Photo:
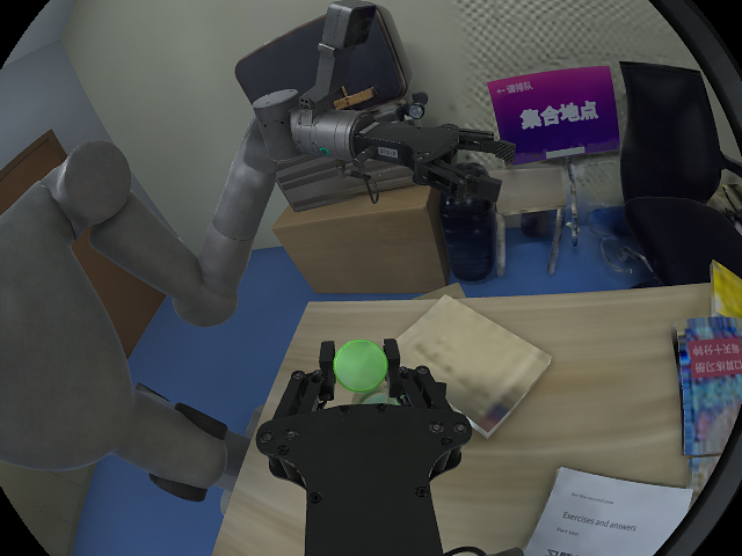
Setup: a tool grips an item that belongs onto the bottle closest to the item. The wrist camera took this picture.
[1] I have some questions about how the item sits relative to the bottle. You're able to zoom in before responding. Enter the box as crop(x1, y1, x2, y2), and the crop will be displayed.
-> crop(310, 310, 440, 440)
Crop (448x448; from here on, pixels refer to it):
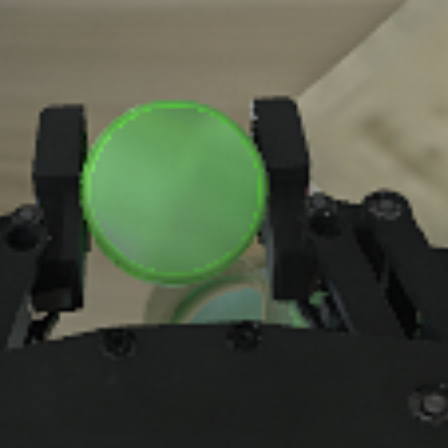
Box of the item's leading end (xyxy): [85, 115, 259, 286]
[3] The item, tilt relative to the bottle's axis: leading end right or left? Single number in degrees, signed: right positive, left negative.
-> -20
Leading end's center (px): [172, 200]
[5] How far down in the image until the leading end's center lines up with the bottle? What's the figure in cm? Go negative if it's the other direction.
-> 1.5
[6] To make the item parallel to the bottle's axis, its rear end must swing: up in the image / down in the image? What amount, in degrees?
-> Up, 21°
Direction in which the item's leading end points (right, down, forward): [-0.03, 0.41, 0.91]
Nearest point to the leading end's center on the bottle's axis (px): [169, 277]
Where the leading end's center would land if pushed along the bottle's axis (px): [206, 240]
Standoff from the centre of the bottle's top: 1.7 cm
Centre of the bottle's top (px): [204, 312]
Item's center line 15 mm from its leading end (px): [172, 189]
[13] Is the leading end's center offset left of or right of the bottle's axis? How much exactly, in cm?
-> 0.0 cm
